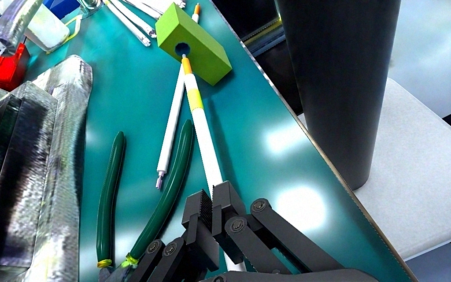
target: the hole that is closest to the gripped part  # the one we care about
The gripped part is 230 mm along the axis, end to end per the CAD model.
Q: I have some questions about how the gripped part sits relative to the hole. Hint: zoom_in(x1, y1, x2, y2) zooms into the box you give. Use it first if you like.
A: zoom_in(130, 10, 230, 110)
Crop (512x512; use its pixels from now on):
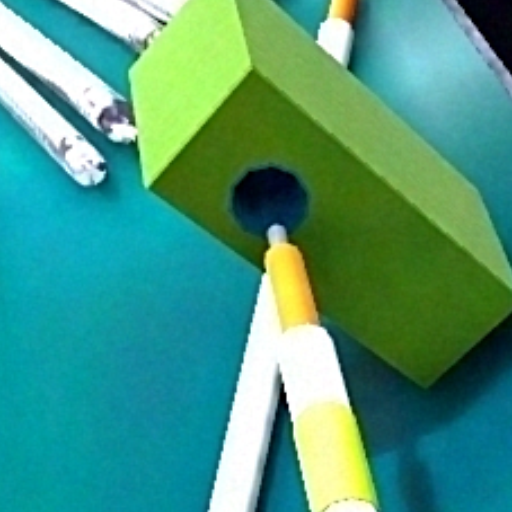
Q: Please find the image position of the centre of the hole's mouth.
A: [269, 201]
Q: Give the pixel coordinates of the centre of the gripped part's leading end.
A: [276, 231]
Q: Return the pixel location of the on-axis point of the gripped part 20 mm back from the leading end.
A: [298, 320]
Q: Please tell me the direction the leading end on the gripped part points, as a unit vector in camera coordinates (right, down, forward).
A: [-0.24, -0.81, 0.54]
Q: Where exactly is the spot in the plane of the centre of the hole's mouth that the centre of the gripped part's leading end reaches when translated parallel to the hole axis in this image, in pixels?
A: [274, 225]
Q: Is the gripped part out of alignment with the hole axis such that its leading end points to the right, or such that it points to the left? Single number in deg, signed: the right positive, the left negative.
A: 0
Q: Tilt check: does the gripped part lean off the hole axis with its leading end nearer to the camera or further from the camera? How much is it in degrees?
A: 4° nearer
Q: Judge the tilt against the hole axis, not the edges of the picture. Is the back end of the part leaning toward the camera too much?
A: No
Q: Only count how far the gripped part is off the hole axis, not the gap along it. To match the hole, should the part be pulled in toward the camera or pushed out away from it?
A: Pulled in
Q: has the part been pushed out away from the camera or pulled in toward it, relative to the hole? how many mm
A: pushed out away from the camera, 3.8 mm
